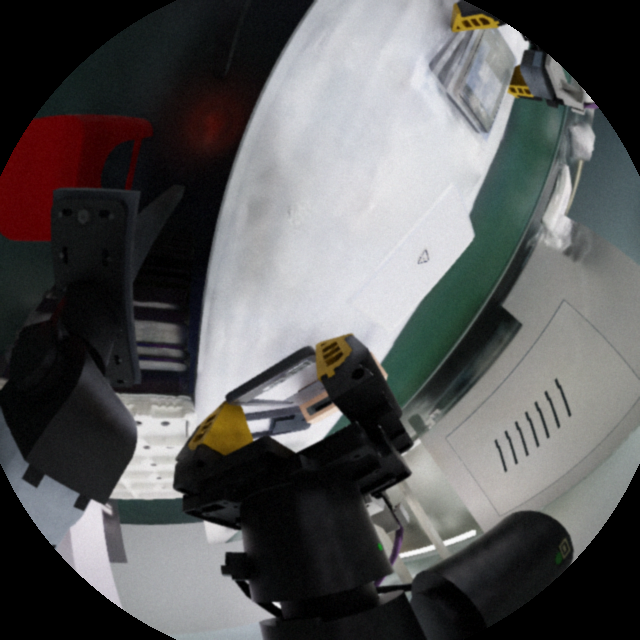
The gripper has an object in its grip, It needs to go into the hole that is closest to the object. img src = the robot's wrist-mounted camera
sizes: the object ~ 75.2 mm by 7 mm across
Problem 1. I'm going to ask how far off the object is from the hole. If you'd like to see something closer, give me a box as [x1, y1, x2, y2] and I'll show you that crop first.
[210, 270, 400, 460]
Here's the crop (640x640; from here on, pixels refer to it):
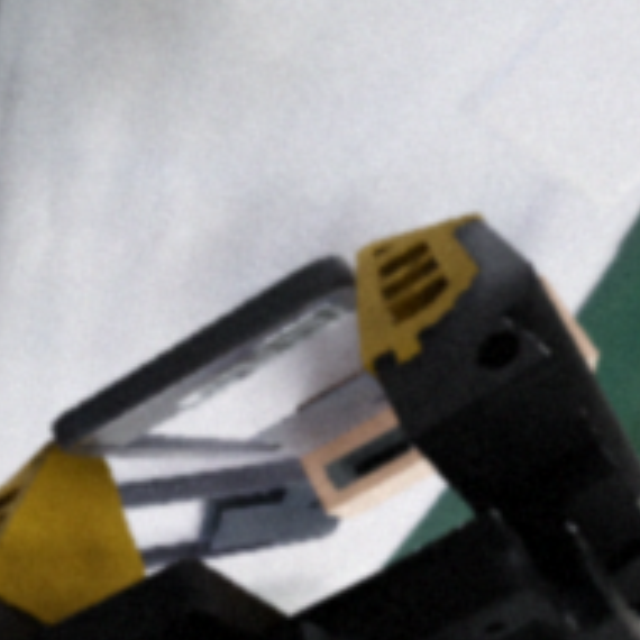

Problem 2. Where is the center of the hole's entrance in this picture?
(433, 421)

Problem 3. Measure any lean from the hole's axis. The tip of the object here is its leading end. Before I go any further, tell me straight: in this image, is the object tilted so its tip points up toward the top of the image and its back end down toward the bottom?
Yes

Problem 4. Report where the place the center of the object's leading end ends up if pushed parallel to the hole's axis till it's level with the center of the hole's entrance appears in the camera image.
(379, 407)

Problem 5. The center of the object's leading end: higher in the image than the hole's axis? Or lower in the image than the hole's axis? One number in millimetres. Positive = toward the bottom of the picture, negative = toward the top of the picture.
-6.2

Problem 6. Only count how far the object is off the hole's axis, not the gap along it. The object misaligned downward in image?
No

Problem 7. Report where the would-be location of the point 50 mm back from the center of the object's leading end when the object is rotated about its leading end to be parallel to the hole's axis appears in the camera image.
(346, 376)

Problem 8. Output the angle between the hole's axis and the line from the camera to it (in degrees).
12°

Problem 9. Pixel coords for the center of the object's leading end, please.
(376, 405)

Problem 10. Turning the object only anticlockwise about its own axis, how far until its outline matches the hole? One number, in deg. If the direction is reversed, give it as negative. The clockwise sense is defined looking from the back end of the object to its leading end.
1

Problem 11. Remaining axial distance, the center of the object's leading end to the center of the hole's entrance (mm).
Hard to tell from nearly end-on: probably 0 to 26 mm. A side view would help.

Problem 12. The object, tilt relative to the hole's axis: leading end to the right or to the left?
Right

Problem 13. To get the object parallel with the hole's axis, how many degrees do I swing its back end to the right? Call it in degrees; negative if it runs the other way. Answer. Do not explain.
3

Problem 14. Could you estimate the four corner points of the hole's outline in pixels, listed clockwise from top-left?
(339, 460), (513, 358), (527, 379), (350, 482)

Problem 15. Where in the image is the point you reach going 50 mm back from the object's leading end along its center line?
(339, 397)
